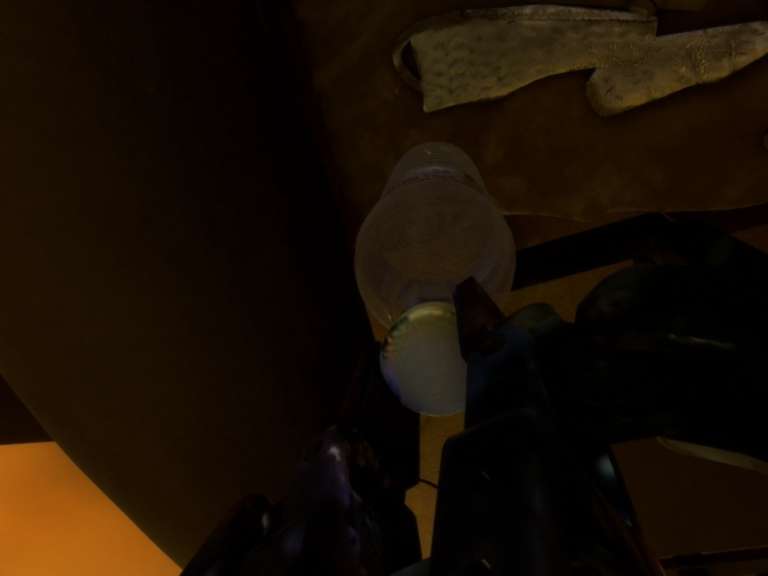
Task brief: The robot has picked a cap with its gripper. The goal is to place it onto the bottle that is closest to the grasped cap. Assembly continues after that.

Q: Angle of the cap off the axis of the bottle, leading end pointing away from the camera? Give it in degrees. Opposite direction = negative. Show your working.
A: Leading end at (438, 352)
10 mm back along its center line: (433, 364)
If it were straight, that would be at (438, 375)
The difference has a component of 9.6 px towards the camera
At about 3.14 px/mm, that's 9.6 / 3.14 = 3.1 mm
Its rear end leans asin(3.1 / 10) = 18° that way, so its leading end points away from the camera
Answer: 18

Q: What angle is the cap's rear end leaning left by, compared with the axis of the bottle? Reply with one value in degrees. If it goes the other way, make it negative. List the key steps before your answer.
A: Leading end at (438, 352)
10 mm back along its center line: (433, 364)
If it were straight, that would be at (438, 375)
The difference has a component of 5.7 px left
At about 3.94 px/mm, that's 5.7 / 3.94 = 1.4 mm
Its rear end leans asin(1.4 / 10) = 8° that way, so its leading end points right
Answer: 8

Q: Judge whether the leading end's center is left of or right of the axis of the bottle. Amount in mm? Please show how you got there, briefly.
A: Leading end at (438, 352), bottle at (432, 323)
Gap along the axis ≈ 15.2 mm
Pushed straight on, it lands at (438, 324)
Its miss has a component of 5.5 px right
Scale that way ≈ 3.24 px/mm
Offset = 5.5 / 3.24 = 1.7 mm
Answer: right, 1.7 mm

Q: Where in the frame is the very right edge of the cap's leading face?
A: (492, 356)

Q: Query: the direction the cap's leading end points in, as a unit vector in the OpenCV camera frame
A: [0.26, -0.15, 0.95]

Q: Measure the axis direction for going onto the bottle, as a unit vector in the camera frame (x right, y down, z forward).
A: [0.11, -0.45, 0.89]
